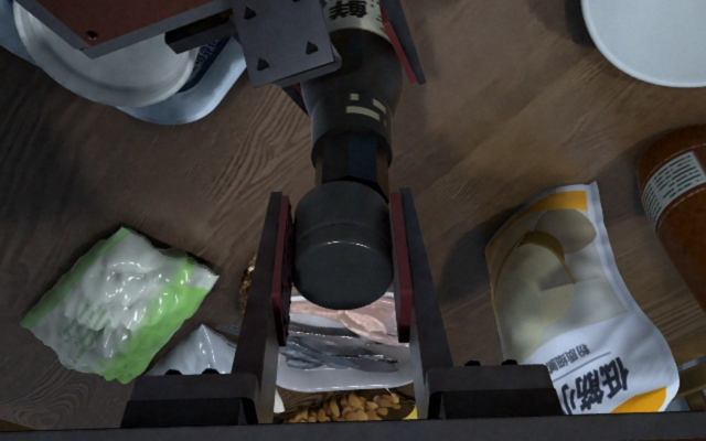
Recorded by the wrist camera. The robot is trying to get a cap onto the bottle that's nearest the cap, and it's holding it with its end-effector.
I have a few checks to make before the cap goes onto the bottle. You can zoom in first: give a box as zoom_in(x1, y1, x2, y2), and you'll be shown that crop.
zoom_in(200, 150, 400, 350)
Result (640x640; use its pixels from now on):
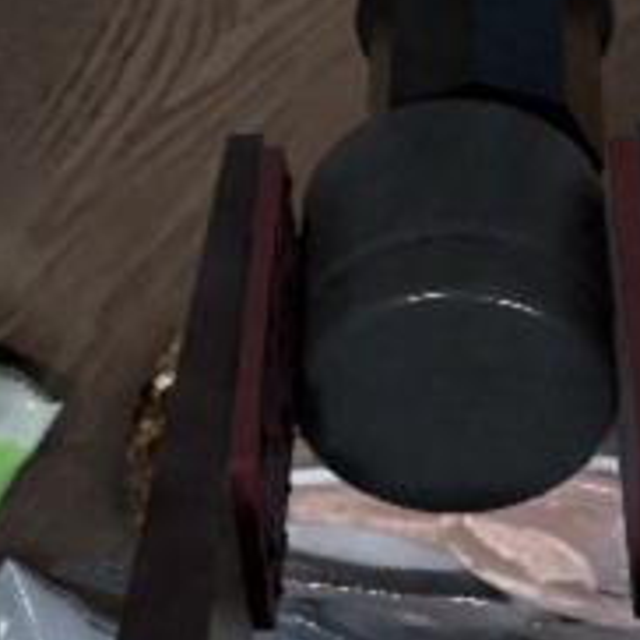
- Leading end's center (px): (454, 223)
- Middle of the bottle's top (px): (483, 172)
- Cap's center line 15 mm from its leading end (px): (455, 324)
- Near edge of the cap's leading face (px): (455, 99)
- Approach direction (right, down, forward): [0.00, -0.73, 0.69]
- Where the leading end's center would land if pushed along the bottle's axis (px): (455, 152)
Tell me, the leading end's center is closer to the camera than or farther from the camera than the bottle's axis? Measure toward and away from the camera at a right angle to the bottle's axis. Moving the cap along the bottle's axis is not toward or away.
Closer
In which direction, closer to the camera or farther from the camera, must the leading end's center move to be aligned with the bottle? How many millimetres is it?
3 mm farther
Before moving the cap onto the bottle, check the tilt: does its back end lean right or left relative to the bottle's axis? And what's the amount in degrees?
1.3° right
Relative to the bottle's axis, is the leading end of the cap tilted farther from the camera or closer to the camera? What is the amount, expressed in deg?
6.5° farther
